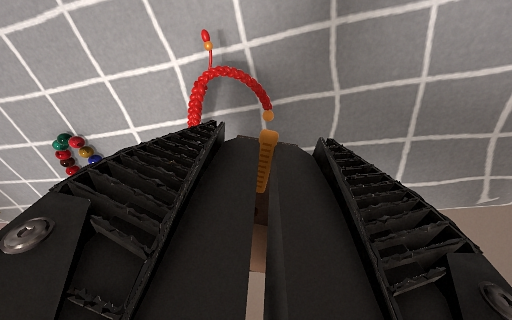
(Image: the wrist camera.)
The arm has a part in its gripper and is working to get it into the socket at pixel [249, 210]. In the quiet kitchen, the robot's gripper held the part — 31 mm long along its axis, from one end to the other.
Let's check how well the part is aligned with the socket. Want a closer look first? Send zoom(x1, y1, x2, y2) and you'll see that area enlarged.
zoom(190, 120, 310, 240)
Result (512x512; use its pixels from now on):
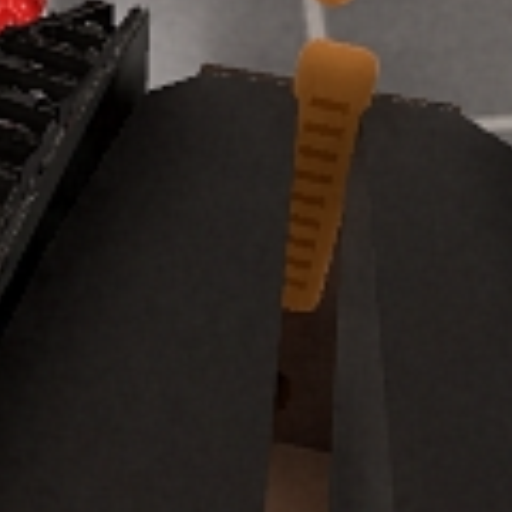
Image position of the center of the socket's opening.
(252, 387)
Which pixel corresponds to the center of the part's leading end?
(284, 302)
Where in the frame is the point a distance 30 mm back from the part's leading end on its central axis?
(341, 50)
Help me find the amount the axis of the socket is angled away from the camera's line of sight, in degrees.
42.8°
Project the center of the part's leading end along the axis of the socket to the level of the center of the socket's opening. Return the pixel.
(282, 320)
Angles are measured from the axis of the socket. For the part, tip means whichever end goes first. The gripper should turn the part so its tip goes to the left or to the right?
So the tip goes to the right.
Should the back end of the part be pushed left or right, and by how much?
Left, 3.5°
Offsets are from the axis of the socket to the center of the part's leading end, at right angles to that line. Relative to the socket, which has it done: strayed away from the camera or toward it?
away
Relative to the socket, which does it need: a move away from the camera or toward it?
toward
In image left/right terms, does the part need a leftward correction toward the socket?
Yes
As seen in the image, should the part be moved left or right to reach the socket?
Left
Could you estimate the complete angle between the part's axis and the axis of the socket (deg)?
3.5°
